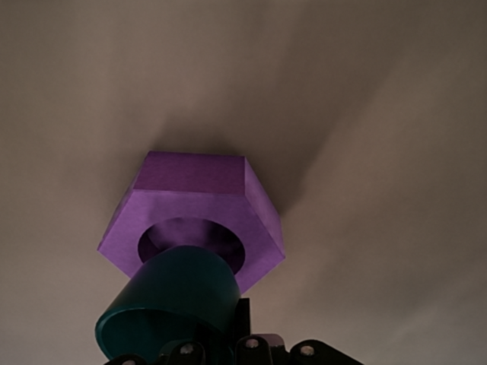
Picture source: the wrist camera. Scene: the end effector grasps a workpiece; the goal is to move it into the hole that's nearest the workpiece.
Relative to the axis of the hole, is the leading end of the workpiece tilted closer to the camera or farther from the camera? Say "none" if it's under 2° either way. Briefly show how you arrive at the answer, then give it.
Leading end at (194, 275)
30 mm back along its center line: (177, 324)
If it were straight, that would be at (187, 328)
The difference has a component of 2.6 px closer to the camera
At about 1.06 px/mm, that's 2.6 / 1.06 = 2.5 mm
Its tail end leans asin(2.5 / 30) = 5° that way, so its leading end points farther from the camera
So: Farther
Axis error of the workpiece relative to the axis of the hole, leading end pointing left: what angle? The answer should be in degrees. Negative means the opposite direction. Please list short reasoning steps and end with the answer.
Leading end at (194, 275)
30 mm back along its center line: (177, 324)
If it were straight, that would be at (187, 328)
The difference has a component of 10.5 px left
At about 2.13 px/mm, that's 10.5 / 2.13 = 4.9 mm
Its tail end leans asin(4.9 / 30) = 9° that way, so its leading end points right
So: -9
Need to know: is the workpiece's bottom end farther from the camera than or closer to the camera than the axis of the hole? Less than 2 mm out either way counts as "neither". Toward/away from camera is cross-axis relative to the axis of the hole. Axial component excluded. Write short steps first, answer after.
Leading end at (194, 275), hole at (192, 255)
Gap along the axis ≈ 5.8 mm
Pushed straight in, it lands at (196, 266)
Its miss has a component of 10.7 px farther from the camera
Scale that way ≈ 1.13 px/mm
Offset = 10.7 / 1.13 = 9.5 mm
So: Farther
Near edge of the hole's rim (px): (197, 217)
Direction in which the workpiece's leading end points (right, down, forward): [0.14, -0.52, 0.84]
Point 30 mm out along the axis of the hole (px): (183, 306)
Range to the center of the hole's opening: 17.9 cm
